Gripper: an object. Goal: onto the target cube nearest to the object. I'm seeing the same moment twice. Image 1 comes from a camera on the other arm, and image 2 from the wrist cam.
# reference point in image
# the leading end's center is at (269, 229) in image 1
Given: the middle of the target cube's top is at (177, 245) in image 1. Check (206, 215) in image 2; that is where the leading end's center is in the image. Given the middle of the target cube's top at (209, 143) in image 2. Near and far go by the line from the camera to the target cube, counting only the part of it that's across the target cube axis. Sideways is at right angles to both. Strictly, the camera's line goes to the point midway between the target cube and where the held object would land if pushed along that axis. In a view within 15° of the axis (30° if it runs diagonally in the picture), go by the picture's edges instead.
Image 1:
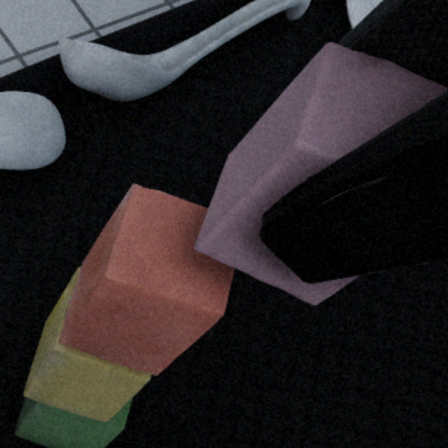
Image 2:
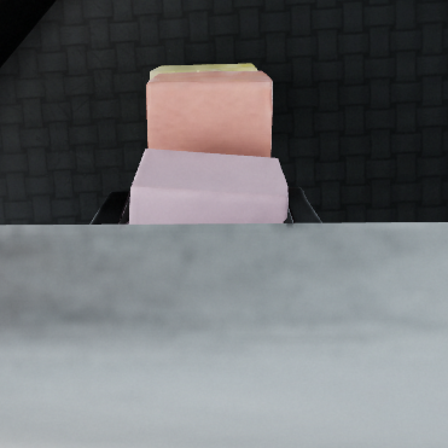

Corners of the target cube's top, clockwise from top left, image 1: (131, 180), (248, 217), (226, 314), (104, 274)
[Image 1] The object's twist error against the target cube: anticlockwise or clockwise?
The twist error is clockwise.
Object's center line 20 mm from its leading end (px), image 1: (334, 169)
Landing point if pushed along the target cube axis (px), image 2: (207, 201)
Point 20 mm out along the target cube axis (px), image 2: (208, 157)
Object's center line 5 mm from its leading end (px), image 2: (206, 222)
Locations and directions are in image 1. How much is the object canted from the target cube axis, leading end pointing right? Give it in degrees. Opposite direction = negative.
-3
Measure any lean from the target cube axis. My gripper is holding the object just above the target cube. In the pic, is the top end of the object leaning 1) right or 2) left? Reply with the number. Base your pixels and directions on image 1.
1
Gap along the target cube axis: 15 mm
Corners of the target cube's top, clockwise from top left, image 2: (145, 82), (272, 78), (273, 204), (149, 205)
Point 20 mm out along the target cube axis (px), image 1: (220, 192)
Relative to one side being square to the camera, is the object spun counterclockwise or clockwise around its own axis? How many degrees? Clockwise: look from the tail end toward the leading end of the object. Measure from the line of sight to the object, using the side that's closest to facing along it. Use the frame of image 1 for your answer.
22° counterclockwise
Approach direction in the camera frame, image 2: [0.07, -0.19, 0.98]
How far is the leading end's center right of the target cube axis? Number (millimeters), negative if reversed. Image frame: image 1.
16
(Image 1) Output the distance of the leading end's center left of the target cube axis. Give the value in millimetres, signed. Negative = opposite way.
-16
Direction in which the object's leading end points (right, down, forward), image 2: [0.06, -0.25, 0.97]
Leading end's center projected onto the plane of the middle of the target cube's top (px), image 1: (233, 266)
